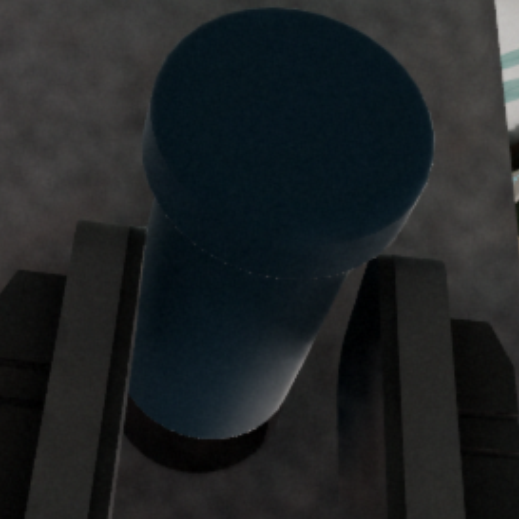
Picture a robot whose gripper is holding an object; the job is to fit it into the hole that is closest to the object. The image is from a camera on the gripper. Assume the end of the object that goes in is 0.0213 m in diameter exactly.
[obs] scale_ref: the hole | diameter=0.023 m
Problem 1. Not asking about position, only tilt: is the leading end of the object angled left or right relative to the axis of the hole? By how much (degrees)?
7° left
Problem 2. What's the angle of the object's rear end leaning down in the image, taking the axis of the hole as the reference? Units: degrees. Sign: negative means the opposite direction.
-16
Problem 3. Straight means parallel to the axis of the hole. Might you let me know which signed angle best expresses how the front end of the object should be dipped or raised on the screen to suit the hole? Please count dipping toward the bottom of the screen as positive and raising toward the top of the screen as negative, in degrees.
-16°
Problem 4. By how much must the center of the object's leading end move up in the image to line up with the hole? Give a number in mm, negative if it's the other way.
-0.3
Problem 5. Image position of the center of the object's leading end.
(204,359)
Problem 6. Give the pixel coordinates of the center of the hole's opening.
(197,385)
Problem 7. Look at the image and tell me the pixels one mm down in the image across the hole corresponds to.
7.5
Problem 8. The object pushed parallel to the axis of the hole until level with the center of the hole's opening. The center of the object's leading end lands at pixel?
(197,382)
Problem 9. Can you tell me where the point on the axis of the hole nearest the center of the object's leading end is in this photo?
(203,362)
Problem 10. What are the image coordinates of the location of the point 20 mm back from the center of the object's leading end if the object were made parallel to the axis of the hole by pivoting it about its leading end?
(215,321)
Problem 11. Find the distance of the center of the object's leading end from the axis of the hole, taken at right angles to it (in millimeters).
0.3
